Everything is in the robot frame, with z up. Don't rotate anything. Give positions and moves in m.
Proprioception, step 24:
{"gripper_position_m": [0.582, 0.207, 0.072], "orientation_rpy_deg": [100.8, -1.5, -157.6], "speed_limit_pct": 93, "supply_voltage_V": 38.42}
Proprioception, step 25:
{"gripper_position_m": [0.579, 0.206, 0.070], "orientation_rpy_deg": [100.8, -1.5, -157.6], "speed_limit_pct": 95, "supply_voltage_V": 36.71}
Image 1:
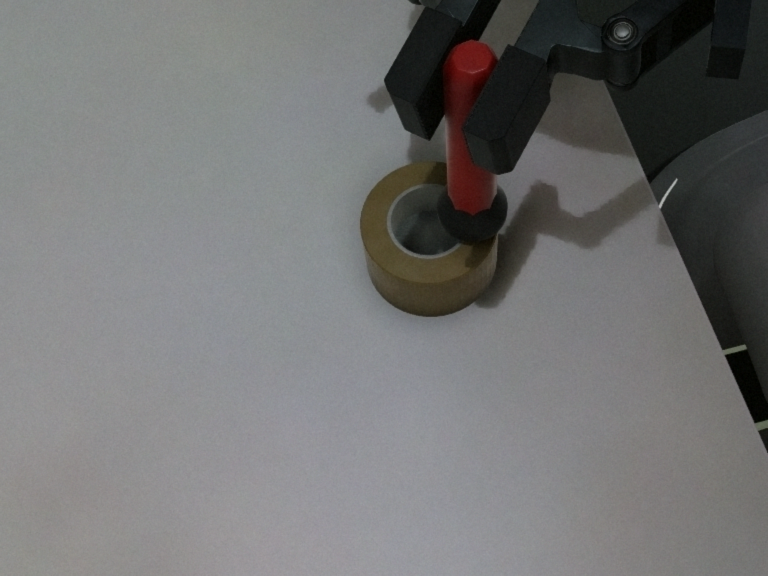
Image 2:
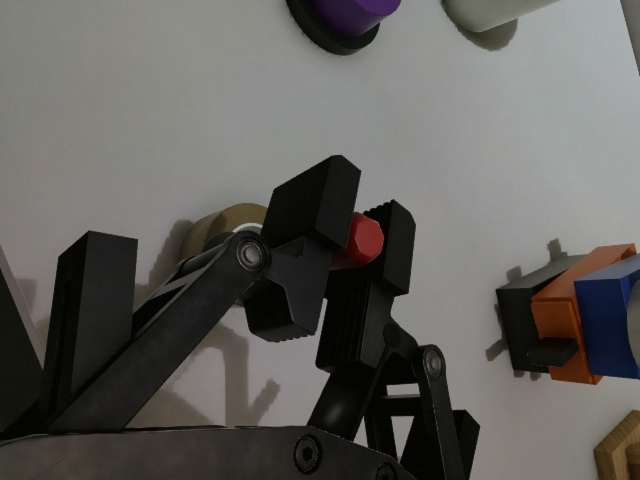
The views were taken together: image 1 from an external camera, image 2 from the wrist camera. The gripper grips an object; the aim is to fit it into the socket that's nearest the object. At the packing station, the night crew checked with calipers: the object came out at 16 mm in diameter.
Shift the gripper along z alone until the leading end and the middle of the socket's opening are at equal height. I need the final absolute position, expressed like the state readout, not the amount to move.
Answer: [0.579, 0.206, 0.068]

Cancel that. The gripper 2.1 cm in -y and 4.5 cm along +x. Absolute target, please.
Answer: [0.624, 0.185, 0.070]
